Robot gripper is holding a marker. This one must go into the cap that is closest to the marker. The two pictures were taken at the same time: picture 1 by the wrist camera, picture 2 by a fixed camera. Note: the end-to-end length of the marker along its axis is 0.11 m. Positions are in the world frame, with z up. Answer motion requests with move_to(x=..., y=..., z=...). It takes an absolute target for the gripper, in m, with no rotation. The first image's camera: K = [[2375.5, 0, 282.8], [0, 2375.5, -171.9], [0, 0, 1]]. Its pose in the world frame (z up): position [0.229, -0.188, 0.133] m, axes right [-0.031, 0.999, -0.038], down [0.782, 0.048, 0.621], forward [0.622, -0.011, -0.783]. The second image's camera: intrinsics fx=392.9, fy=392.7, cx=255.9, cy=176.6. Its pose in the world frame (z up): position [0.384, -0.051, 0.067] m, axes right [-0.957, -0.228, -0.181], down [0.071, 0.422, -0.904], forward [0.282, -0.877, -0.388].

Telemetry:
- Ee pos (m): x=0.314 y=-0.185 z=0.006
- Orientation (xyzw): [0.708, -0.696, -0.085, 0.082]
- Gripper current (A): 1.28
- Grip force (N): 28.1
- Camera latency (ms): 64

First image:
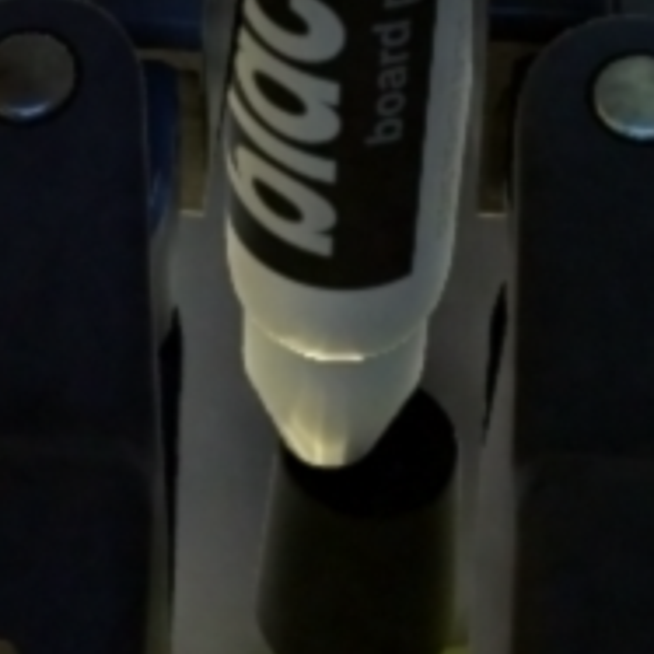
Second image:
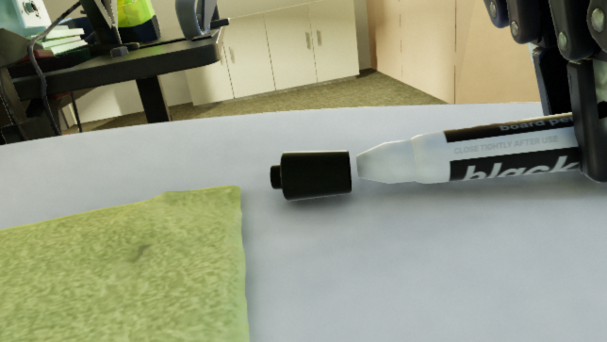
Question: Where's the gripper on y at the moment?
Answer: -0.185 m
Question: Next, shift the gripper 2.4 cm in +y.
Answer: move_to(x=0.314, y=-0.161, z=0.006)
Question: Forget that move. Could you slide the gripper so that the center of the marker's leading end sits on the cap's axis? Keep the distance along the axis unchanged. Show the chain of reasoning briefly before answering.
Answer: Now at x=0.314 y=-0.185 z=0.006
Move by x=0.000 y=0.003 z=0.000
x: 0.314 + 0.000 = 0.314
y: -0.185 + 0.003 = -0.182
z: 0.006 + 0.000 = 0.006
So: move_to(x=0.314, y=-0.182, z=0.006)
